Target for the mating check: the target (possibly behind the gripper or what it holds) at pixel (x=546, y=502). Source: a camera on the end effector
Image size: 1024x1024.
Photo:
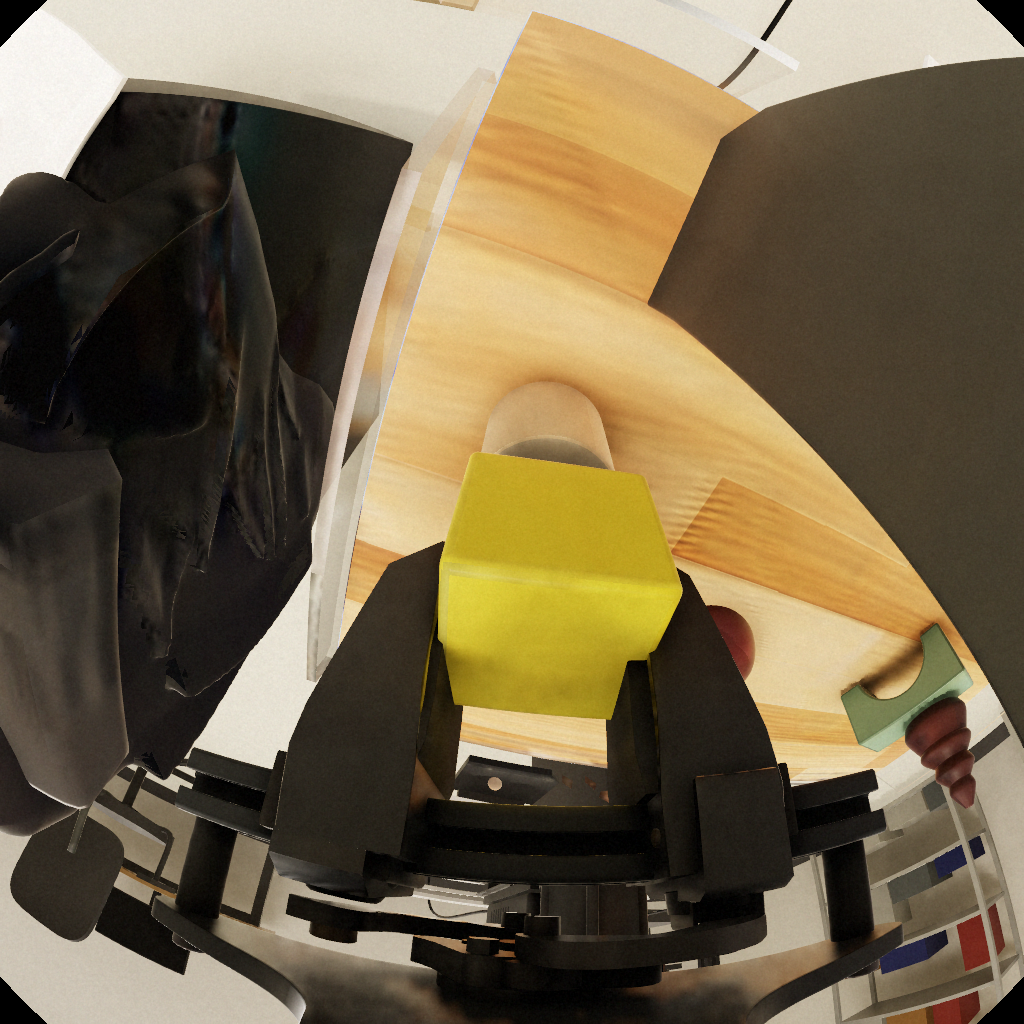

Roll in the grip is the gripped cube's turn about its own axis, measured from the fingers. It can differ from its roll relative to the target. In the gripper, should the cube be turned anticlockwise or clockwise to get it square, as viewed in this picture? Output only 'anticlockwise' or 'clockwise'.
anticlockwise
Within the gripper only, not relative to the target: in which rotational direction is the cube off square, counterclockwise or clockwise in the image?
Clockwise
